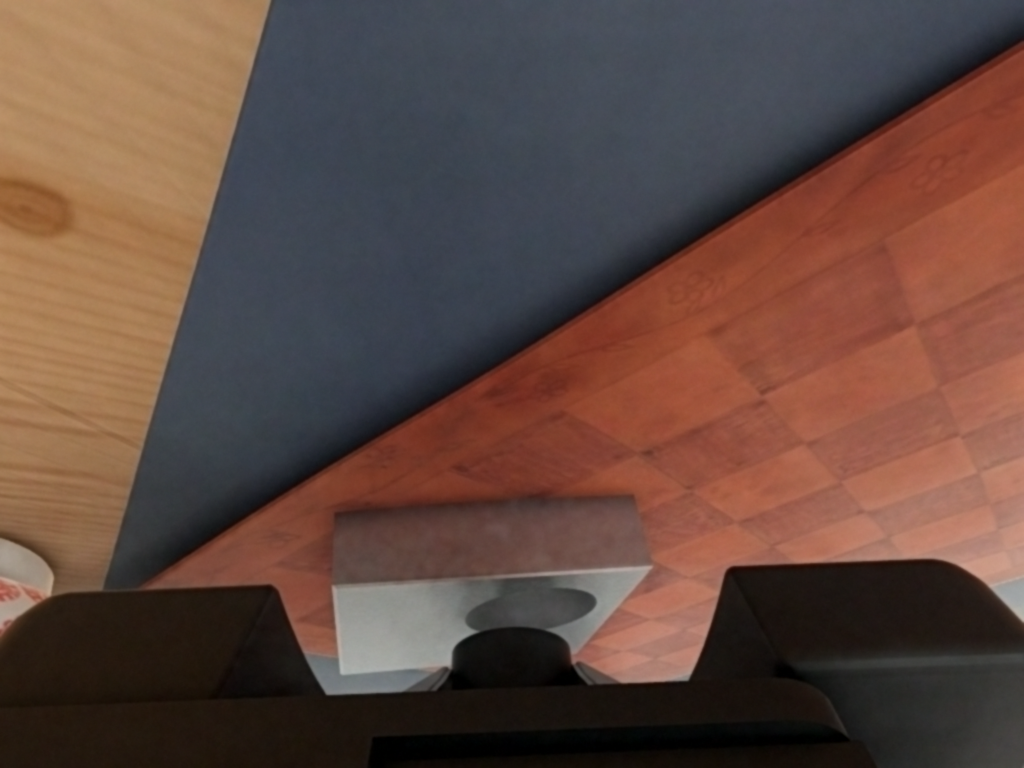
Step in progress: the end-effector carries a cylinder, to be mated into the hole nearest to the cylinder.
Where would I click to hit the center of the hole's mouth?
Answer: (531, 612)

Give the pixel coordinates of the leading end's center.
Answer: (511, 652)

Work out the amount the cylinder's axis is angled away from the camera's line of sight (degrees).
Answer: 67°

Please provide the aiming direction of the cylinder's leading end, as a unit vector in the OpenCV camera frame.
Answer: [-0.04, -0.70, 0.71]

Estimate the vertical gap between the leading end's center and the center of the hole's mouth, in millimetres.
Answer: 8.7 mm

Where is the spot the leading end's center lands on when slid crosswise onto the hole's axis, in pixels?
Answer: (536, 648)

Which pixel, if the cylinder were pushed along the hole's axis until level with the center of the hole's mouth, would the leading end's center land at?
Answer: (506, 616)

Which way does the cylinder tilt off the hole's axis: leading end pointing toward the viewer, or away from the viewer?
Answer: away

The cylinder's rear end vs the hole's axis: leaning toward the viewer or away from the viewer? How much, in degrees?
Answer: toward, 9°

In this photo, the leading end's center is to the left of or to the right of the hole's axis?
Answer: left

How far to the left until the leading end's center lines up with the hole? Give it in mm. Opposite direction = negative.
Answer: -6.2

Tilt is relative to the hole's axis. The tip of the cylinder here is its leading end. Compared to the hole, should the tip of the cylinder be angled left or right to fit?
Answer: Left.
